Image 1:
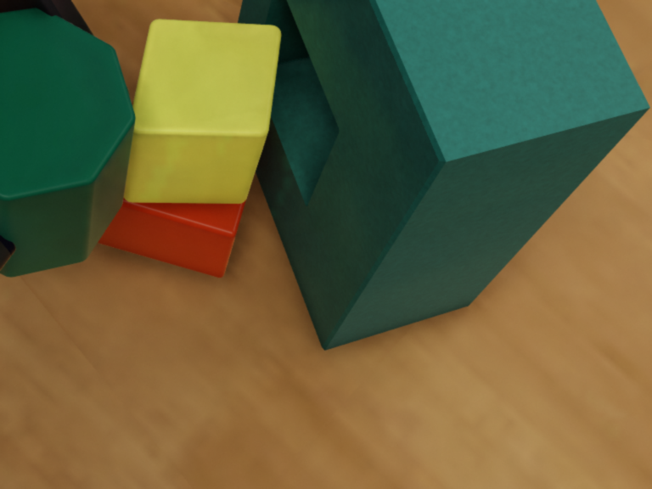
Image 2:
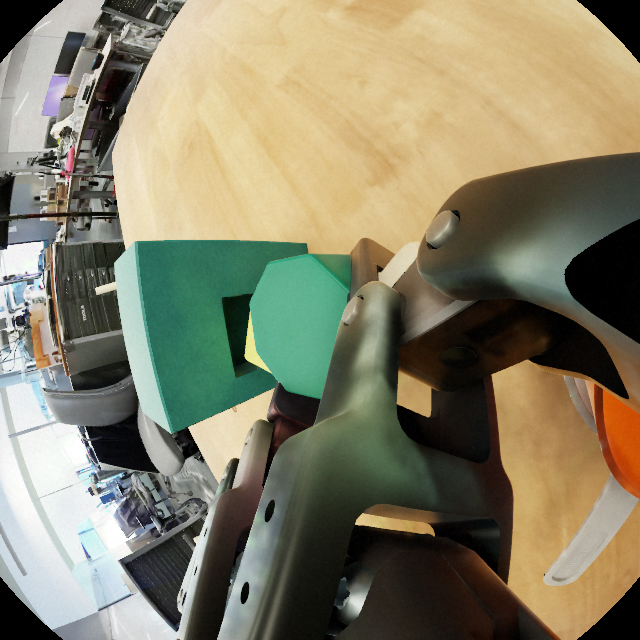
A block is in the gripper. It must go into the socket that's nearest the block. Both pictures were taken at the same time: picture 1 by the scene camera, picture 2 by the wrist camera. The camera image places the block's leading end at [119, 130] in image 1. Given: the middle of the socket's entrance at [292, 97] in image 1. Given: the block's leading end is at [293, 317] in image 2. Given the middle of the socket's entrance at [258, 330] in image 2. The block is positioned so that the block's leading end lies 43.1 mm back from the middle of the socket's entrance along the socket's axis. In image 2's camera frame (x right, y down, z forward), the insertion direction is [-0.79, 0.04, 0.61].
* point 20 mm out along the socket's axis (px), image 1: [208, 117]
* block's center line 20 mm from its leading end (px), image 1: [17, 148]
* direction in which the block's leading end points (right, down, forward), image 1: [0.92, -0.21, 0.32]
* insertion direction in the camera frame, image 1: [0.92, -0.26, 0.30]
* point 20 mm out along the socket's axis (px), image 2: [287, 329]
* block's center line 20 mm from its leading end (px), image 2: [340, 317]
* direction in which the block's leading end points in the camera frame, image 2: [-0.78, 0.00, 0.63]
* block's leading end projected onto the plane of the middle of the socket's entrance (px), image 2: [225, 322]
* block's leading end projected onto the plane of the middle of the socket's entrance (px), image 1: [320, 83]
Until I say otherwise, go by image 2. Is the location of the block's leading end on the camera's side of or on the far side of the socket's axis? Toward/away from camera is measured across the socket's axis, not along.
camera's side
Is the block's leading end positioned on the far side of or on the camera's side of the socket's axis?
camera's side
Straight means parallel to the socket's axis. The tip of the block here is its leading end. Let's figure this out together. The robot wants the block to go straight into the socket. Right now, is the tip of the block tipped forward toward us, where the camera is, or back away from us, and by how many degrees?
Back away from us, 2 degrees.
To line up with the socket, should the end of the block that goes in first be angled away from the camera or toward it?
toward
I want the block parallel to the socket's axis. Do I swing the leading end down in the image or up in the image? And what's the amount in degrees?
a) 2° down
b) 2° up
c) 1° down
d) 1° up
a
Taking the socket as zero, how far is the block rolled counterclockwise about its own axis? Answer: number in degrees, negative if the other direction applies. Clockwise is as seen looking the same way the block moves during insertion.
0
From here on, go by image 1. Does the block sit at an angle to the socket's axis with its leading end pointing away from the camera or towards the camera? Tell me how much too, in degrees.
away, 1°
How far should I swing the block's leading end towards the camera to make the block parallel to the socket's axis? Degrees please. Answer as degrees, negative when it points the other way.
1
